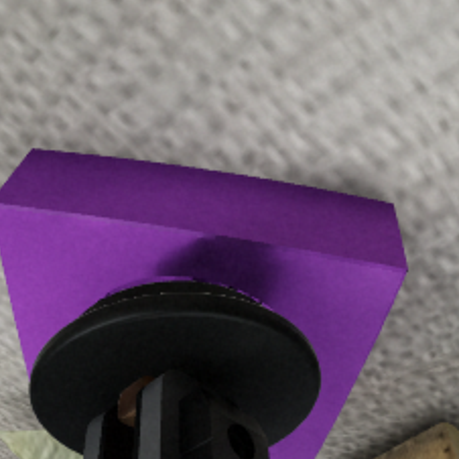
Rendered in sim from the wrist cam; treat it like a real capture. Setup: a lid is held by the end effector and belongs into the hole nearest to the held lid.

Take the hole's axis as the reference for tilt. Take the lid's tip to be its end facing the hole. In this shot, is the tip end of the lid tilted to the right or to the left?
It's tilted to the left.
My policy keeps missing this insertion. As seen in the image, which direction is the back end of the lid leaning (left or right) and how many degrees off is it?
Right, 13.6 degrees
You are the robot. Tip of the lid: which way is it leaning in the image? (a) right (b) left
b
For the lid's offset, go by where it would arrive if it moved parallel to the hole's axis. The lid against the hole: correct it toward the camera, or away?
away
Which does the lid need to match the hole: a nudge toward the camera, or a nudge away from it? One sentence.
It needs a nudge away from the camera.
